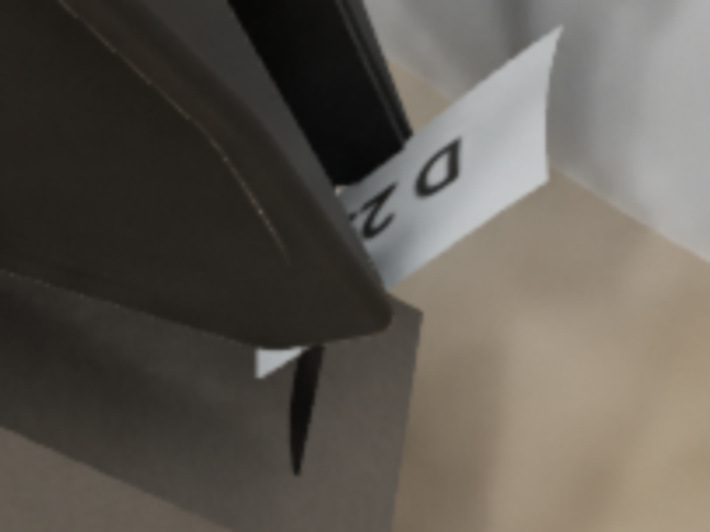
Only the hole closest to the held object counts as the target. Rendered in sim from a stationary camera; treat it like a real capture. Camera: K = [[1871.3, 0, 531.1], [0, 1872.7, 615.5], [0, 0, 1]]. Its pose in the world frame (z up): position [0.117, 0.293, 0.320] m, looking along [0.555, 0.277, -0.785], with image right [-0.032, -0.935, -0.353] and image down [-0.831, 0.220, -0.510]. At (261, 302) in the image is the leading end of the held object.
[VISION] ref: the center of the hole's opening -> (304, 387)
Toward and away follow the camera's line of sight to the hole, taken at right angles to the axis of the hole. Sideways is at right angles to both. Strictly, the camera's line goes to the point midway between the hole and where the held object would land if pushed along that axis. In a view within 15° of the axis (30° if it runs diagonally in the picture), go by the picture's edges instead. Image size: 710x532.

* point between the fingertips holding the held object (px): (339, 257)
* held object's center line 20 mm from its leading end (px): (404, 199)
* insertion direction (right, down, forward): [-0.61, 0.36, 0.71]
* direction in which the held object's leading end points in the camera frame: [-0.70, 0.33, 0.64]
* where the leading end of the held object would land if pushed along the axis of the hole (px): (247, 315)
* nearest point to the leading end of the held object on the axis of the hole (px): (319, 374)
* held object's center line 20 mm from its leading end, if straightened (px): (382, 188)

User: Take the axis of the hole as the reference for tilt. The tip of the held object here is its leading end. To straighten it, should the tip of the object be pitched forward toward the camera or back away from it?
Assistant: The tip should be pitched back away from the camera.

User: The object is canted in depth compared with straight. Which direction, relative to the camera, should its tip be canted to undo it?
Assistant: Away from the camera

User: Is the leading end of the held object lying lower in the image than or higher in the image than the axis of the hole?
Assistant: higher

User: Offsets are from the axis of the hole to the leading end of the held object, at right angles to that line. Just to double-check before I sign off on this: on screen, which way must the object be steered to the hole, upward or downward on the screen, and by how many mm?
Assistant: Downward, 8 mm

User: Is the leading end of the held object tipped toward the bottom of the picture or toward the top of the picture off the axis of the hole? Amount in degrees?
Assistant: 5° up

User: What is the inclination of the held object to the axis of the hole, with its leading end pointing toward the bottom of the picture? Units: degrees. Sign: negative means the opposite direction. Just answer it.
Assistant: -5

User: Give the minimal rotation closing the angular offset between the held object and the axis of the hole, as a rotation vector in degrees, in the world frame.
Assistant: [-7, 0, -1]
